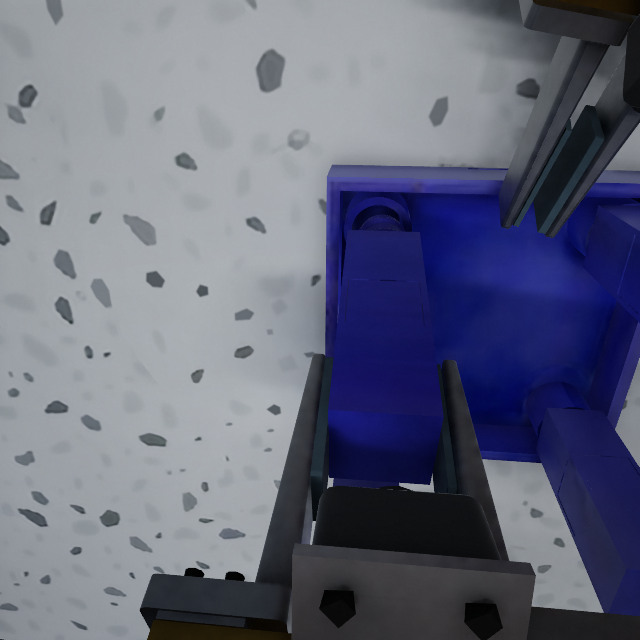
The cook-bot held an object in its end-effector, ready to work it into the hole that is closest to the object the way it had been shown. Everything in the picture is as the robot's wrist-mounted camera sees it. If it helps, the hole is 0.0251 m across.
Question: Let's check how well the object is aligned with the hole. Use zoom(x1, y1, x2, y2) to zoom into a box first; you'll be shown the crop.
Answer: zoom(310, 180, 470, 340)
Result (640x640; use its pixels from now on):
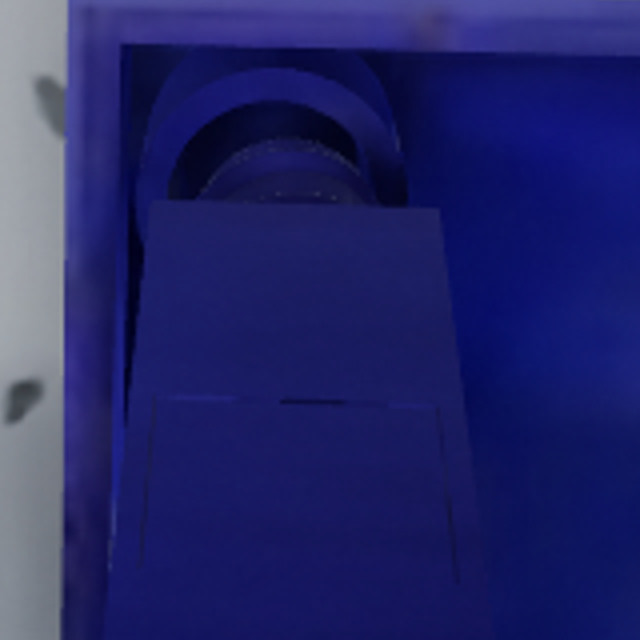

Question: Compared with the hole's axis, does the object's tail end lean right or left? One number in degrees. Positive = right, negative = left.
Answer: -1

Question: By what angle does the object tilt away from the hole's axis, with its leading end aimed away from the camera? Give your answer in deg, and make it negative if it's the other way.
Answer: -11

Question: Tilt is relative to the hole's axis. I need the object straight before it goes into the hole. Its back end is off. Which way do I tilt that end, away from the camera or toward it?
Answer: Toward the camera.

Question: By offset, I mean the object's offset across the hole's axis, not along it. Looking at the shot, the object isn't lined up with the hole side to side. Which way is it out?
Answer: Right

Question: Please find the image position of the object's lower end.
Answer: [285, 215]

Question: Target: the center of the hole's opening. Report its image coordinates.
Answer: [270, 203]

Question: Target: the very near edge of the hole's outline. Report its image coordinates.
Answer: [267, 99]

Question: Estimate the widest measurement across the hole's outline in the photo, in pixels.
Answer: 210 px

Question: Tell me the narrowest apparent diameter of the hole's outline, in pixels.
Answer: 200 px

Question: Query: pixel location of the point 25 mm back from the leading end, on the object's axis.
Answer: [286, 325]

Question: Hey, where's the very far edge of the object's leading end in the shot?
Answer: [287, 291]

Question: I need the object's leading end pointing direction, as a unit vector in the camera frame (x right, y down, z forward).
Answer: [0.09, -0.61, 0.79]

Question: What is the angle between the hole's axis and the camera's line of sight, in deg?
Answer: 17°

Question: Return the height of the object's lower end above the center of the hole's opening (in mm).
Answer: 4.8 mm

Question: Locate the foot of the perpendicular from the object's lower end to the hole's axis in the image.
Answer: [270, 215]
